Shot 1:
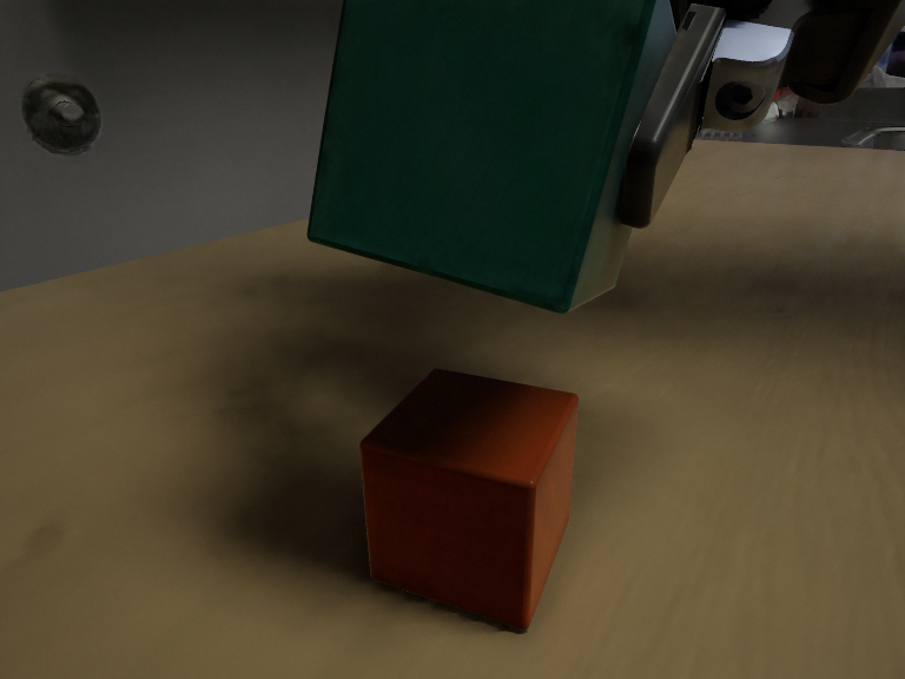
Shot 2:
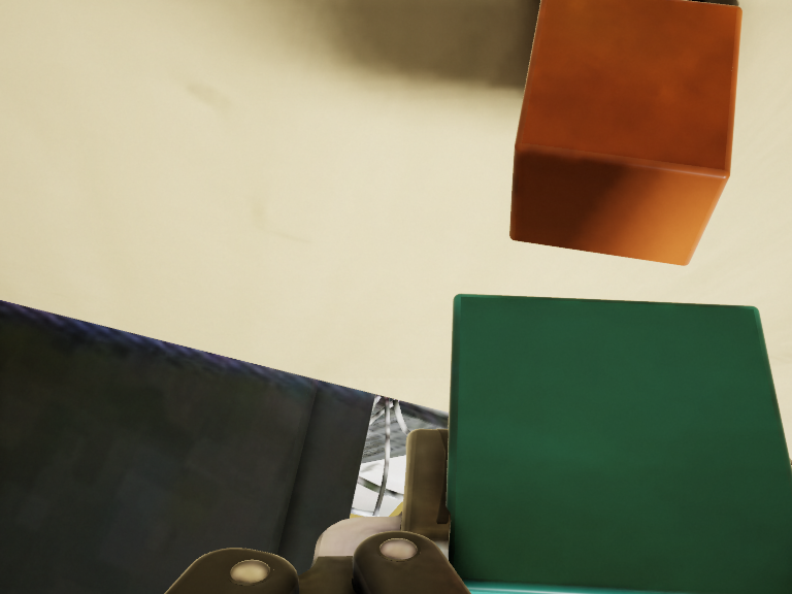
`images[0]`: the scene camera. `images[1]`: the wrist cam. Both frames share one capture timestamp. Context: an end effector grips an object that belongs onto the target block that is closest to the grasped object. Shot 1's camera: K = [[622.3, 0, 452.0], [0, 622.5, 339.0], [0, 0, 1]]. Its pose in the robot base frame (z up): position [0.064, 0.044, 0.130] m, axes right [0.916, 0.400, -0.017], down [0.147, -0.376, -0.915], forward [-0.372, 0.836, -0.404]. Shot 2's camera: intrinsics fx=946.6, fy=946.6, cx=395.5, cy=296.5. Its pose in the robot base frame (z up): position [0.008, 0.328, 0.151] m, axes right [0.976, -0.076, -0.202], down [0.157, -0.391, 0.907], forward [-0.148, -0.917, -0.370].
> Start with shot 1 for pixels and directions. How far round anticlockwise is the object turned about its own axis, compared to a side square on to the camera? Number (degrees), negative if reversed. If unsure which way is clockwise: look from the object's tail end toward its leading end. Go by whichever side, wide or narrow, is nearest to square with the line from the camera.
-20
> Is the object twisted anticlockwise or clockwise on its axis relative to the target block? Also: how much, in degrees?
Clockwise, 1°
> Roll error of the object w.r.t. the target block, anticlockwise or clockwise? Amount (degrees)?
Clockwise, 1°
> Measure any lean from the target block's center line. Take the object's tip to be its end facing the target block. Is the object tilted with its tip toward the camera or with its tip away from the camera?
It's tilted 9° with its tip toward the camera.
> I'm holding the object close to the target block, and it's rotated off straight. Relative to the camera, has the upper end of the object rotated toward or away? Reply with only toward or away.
away
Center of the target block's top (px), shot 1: [475, 415]
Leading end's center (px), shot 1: [475, 268]
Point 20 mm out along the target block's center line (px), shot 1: [475, 334]
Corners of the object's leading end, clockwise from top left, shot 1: [301, 240], [421, 238], [616, 290], [565, 317]
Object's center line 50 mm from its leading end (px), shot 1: [534, 4]
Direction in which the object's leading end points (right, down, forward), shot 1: [-0.21, 0.94, 0.25]
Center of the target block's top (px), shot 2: [607, 213]
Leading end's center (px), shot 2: [585, 373]
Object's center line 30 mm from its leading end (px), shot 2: [594, 526]
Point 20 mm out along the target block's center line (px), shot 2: [595, 304]
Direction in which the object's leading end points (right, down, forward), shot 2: [0.07, -0.81, 0.59]
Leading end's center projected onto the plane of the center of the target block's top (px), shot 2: [607, 212]
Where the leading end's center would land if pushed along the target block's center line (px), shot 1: [476, 414]
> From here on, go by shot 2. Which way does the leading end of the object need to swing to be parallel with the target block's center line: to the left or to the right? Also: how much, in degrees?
Right, 9°
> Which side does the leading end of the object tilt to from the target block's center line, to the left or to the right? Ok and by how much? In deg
Left, 9°
